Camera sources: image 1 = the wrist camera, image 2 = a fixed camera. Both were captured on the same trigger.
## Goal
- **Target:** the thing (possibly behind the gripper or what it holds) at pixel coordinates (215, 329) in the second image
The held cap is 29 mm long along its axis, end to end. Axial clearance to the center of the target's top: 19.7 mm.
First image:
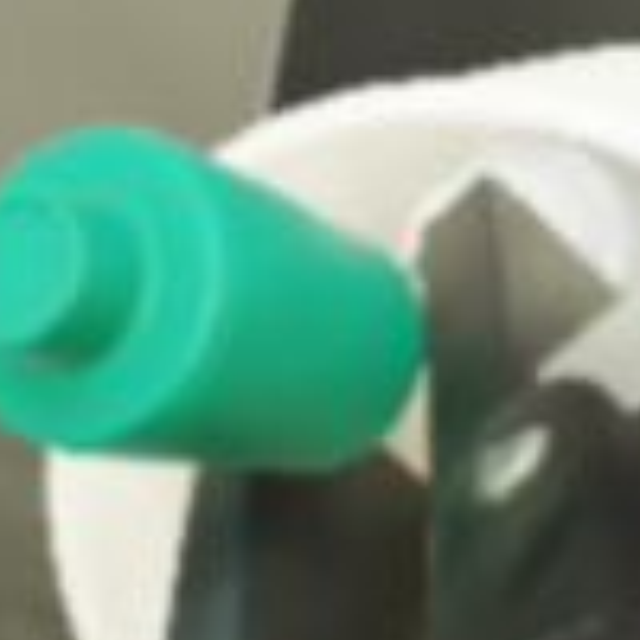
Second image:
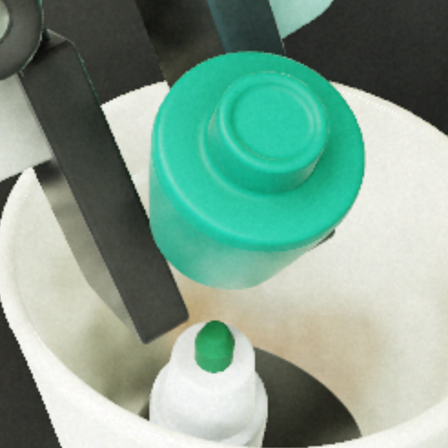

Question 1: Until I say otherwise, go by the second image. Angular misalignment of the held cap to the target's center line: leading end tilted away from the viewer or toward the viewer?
away
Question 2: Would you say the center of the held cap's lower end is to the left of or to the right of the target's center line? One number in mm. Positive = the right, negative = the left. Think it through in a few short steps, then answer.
Leading end at (222, 221), target at (215, 329)
Gap along the axis ≈ 19.7 mm
Pushed straight on, it lands at (219, 326)
Its miss has a component of 4.0 px to the right
Scale that way ≈ 7.89 px/mm
Offset = 4.0 / 7.89 = 0.5 mm
Answer: 0.5
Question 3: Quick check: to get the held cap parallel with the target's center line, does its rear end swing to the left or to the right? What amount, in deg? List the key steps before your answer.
Leading end at (222, 221)
20 mm back along its center line: (258, 161)
If it were straight, that would be at (225, 78)
The difference has a component of 33.3 px to the right
At about 10.8 px/mm, that's 33.3 / 10.8 = 3.1 mm
Its rear end leans asin(3.1 / 20) = 9° that way, so its leading end points to the left
Answer: left, 9 degrees
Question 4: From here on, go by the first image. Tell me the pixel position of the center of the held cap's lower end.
(319, 349)
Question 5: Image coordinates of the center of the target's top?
(432, 267)
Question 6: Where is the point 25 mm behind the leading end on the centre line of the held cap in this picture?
(51, 269)
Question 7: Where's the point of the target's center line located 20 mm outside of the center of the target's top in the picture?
(323, 344)
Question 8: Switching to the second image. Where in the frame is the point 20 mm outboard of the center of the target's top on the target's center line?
(217, 221)
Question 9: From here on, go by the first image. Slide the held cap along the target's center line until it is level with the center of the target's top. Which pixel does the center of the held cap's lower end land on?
(426, 272)
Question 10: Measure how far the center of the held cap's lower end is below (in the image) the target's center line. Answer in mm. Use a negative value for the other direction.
0.4
